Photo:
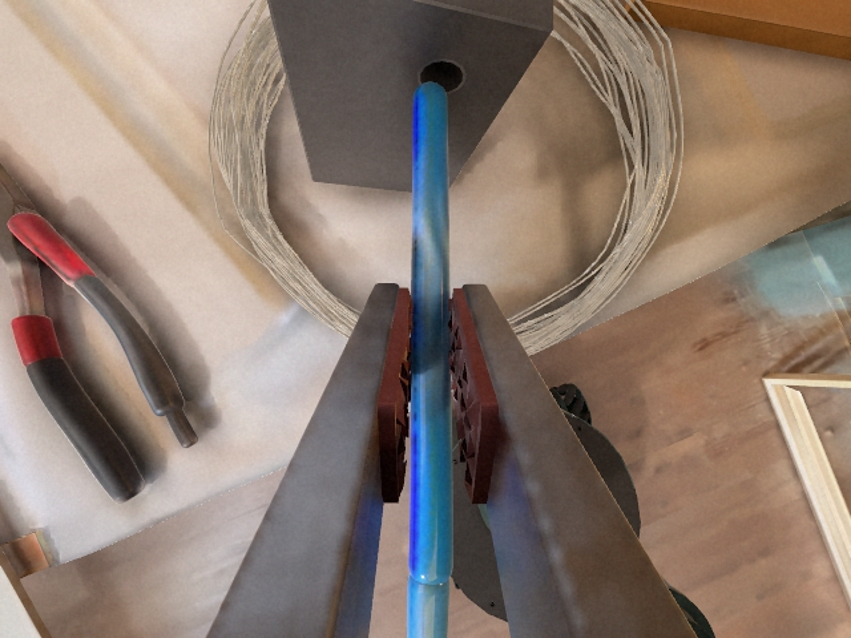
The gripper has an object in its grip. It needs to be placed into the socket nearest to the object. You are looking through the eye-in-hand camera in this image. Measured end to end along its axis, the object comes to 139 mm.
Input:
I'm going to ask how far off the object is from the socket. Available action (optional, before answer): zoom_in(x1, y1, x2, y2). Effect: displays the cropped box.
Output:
zoom_in(330, 20, 520, 210)
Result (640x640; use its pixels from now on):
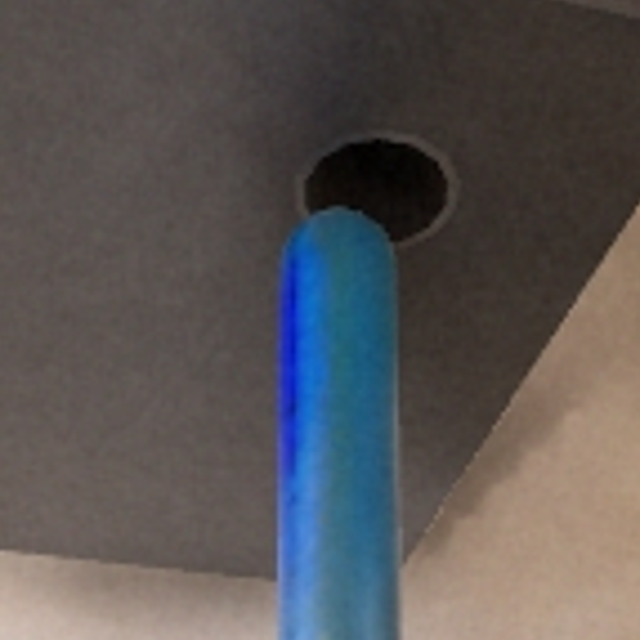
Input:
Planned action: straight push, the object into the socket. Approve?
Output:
Not yet. Swing the object's tail end 8.4 degrees away from the camera, pivoting on its leading end. Move the object 2.9 mm right. Then slide it straight in.
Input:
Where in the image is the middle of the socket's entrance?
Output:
(376, 195)
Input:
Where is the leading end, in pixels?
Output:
(338, 240)
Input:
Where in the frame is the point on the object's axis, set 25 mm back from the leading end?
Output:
(337, 521)
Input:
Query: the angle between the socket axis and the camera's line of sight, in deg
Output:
50.9 degrees
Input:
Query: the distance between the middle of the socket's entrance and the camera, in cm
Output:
11.0 cm
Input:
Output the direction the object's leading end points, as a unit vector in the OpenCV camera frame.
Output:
[0.01, -0.98, 0.21]
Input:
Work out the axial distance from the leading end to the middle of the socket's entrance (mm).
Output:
3.4 mm
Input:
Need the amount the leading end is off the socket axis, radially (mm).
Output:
2.9 mm
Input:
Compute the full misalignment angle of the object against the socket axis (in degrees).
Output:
8.5 degrees
